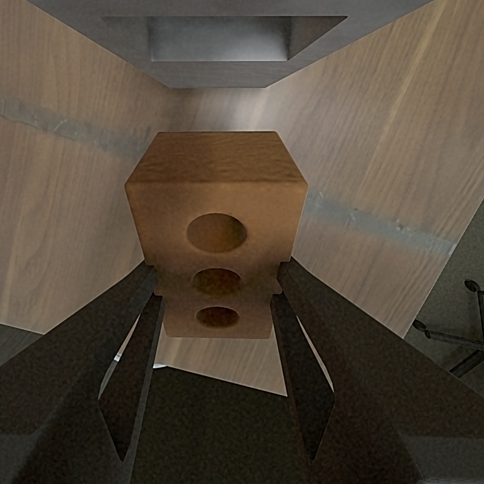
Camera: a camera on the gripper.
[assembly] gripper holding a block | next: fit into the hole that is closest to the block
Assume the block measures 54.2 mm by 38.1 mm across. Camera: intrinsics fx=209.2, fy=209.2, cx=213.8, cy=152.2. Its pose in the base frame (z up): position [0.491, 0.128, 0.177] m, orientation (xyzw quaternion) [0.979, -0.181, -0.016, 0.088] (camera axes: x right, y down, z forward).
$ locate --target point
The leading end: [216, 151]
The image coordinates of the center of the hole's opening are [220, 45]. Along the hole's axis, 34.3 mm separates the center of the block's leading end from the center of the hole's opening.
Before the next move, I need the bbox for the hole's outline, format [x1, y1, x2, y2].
[97, 15, 350, 61]

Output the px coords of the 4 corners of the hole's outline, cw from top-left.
[97, 16], [350, 15], [287, 60], [150, 61]

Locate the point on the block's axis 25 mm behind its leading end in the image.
[216, 203]

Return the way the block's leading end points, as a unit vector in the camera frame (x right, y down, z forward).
[-0.02, -0.87, -0.49]

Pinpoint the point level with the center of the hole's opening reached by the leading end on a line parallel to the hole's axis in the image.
[215, 50]

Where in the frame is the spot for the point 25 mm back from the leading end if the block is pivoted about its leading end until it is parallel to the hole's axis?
[216, 215]

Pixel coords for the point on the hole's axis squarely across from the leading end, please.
[220, 154]

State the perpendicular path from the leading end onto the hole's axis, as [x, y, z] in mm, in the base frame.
[1.4, -0.5, 5.6]

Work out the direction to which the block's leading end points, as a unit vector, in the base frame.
[0.32, 0.89, 0.32]

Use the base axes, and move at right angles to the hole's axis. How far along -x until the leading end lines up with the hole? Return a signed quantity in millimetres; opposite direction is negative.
-1

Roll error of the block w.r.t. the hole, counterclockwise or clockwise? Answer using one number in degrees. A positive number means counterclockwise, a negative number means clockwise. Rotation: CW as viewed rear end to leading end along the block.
2

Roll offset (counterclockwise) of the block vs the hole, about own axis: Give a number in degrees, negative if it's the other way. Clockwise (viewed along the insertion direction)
2

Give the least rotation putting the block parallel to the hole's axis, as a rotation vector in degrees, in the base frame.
[-18, 7, -1]

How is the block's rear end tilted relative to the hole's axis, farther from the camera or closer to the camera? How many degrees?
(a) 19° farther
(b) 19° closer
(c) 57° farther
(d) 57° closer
a

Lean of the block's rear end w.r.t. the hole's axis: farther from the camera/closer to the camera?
farther

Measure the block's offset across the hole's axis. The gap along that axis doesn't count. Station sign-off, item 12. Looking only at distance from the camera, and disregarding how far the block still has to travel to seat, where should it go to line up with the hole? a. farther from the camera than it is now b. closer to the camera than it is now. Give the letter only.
b

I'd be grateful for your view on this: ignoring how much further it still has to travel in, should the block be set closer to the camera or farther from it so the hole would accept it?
closer

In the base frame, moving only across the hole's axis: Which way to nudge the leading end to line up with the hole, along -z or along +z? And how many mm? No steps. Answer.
6 mm +z
